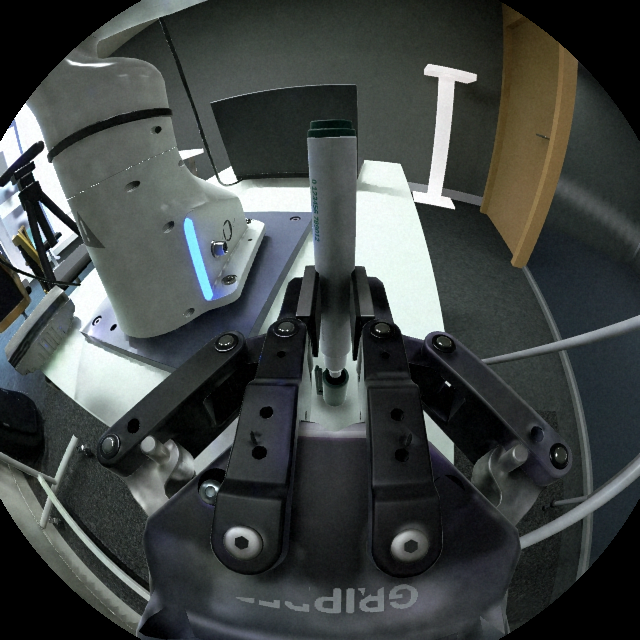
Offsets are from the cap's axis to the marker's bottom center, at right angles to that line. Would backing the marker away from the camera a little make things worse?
No
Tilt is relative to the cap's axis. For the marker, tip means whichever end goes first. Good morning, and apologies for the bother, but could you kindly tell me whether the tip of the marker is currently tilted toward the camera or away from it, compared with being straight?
Toward
